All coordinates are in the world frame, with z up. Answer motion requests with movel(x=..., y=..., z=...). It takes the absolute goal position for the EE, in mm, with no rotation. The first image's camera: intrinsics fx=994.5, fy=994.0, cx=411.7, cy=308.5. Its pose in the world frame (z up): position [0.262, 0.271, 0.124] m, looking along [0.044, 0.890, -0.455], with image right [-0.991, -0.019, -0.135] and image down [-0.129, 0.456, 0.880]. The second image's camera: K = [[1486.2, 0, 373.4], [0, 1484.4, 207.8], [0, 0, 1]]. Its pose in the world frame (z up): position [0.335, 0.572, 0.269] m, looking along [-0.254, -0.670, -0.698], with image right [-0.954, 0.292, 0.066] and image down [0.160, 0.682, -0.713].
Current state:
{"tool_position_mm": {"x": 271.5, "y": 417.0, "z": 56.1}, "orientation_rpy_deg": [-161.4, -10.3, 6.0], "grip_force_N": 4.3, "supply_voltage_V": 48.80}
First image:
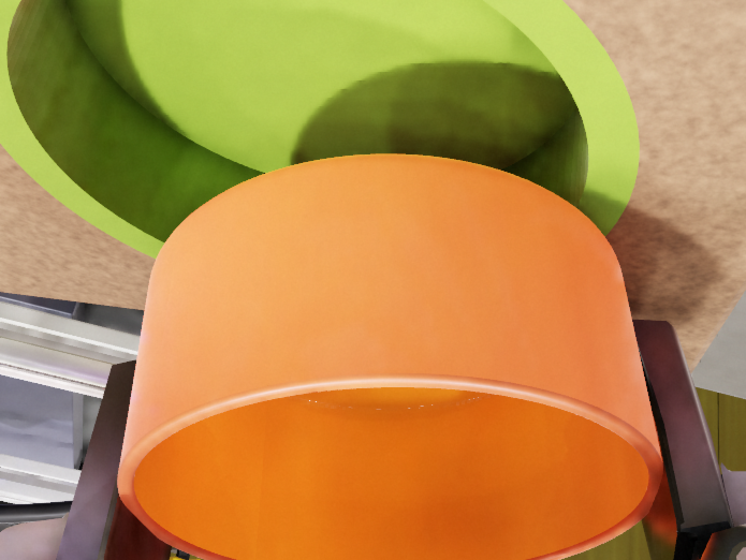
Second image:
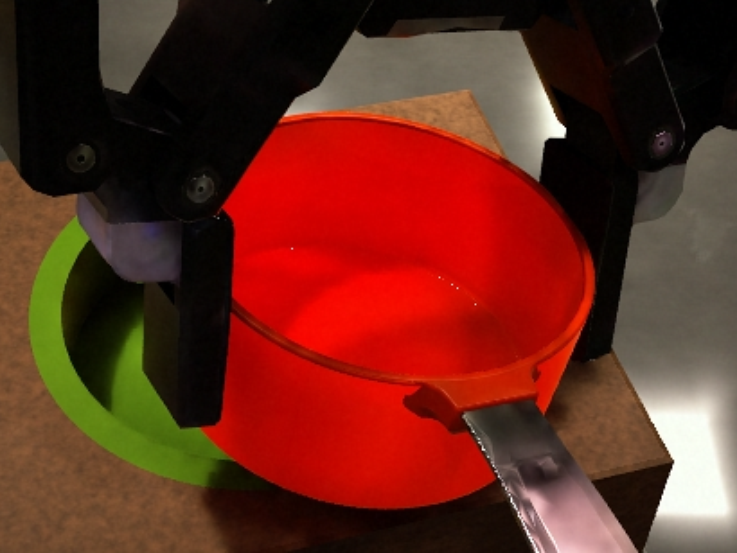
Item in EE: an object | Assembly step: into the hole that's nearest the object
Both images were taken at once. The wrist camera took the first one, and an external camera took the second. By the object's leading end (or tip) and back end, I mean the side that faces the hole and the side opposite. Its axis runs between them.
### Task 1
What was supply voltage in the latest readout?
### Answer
48.80 V
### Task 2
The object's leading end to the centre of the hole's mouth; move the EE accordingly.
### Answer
movel(x=284.4, y=391.0, z=49.9)
